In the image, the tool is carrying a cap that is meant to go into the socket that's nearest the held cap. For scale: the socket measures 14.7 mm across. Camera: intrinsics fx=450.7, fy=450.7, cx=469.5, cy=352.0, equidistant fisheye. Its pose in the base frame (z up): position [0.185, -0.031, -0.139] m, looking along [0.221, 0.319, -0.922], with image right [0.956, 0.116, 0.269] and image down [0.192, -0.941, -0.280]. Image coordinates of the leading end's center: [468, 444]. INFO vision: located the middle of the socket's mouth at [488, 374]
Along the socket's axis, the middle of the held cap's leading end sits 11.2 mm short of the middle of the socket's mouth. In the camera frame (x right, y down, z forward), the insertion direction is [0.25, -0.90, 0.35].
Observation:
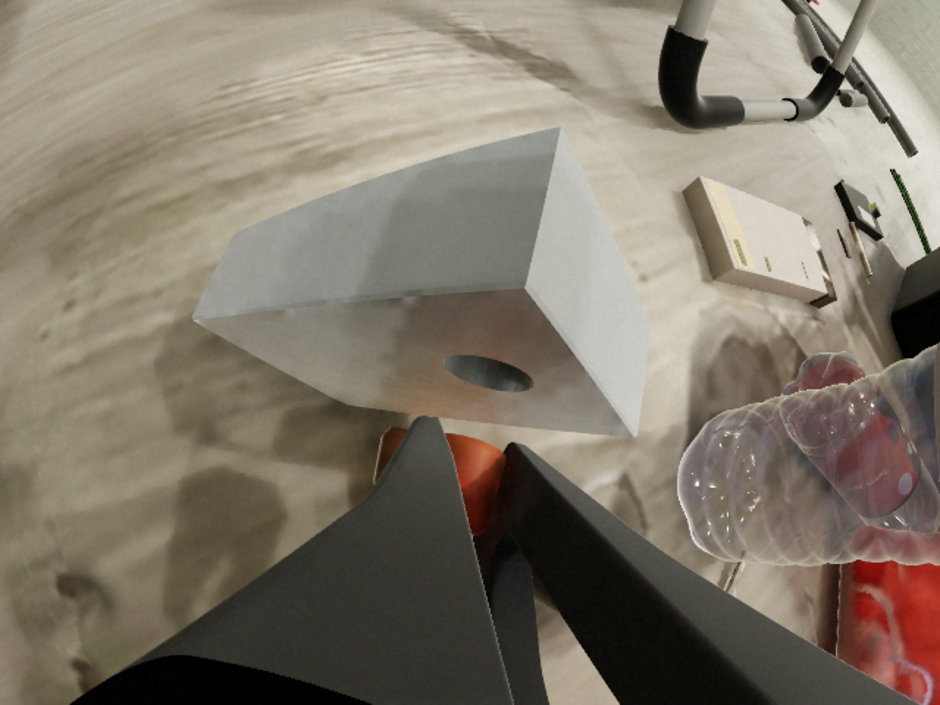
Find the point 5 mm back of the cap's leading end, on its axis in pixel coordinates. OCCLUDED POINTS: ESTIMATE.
[460, 475]

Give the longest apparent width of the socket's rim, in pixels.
94 px

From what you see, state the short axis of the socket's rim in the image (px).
30 px

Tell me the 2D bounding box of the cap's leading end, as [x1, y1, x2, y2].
[429, 430, 507, 457]

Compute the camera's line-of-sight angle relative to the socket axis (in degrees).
72 deg

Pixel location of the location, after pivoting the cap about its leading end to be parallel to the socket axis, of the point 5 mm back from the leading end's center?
[460, 475]

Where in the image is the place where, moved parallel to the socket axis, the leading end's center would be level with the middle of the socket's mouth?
[485, 379]

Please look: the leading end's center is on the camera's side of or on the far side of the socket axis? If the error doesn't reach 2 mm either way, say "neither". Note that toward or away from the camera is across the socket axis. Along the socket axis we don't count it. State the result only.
far side

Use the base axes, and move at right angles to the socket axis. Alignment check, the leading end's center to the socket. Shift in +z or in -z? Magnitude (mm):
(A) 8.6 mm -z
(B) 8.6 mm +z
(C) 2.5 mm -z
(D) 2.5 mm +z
D

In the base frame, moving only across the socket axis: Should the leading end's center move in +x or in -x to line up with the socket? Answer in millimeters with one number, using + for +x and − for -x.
-0.4

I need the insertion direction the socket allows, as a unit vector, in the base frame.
[0.14, 0.99, 0.00]

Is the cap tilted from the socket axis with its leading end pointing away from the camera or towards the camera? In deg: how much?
away, 4 deg

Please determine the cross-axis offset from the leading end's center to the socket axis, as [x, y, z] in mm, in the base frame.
[-0.4, 0.1, 2.5]
